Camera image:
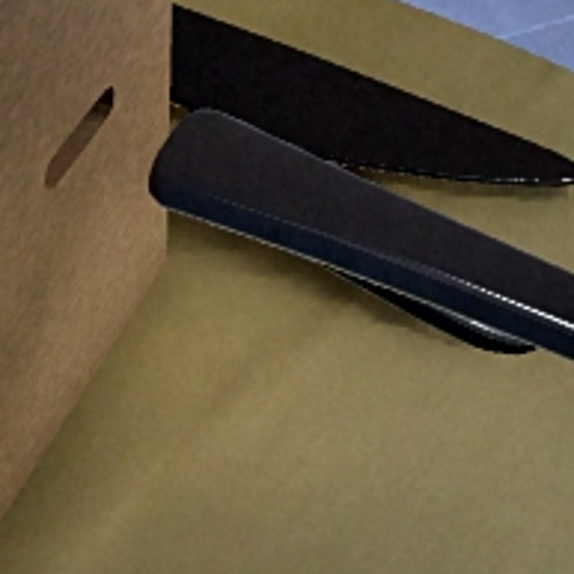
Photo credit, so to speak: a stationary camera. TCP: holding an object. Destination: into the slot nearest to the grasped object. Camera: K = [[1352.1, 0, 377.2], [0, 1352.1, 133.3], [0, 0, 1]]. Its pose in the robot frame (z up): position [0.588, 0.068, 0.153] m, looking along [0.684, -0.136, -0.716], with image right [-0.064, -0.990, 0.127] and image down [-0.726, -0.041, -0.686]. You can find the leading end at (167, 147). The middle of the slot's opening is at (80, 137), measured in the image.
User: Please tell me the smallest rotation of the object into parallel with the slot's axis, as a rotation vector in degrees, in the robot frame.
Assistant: [-4, 2, 0]
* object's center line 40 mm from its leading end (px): (518, 297)

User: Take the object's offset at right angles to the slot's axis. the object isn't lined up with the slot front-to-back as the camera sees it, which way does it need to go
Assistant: forward, toward the camera

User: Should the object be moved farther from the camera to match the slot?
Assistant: No

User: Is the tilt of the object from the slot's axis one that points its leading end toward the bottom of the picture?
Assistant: no

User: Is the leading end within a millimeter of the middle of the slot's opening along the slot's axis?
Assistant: no
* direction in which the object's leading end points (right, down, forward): [-0.92, -0.38, 0.11]
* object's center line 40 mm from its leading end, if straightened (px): (524, 281)

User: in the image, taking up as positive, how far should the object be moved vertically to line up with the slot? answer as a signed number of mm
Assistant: -2.1 mm

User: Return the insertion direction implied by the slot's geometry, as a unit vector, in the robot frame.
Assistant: [0.41, 0.91, 0.00]

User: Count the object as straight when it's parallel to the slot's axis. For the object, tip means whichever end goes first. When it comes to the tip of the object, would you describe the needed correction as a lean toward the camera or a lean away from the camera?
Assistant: Away

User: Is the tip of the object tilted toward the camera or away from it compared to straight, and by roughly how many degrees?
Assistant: Toward the camera, 3°
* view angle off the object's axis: 76°

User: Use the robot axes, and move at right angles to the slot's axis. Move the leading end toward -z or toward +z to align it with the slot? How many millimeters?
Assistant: +z, 0.2 mm

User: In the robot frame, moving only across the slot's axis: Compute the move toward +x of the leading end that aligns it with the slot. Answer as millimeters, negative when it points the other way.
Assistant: -2.6
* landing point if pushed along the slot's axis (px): (94, 120)
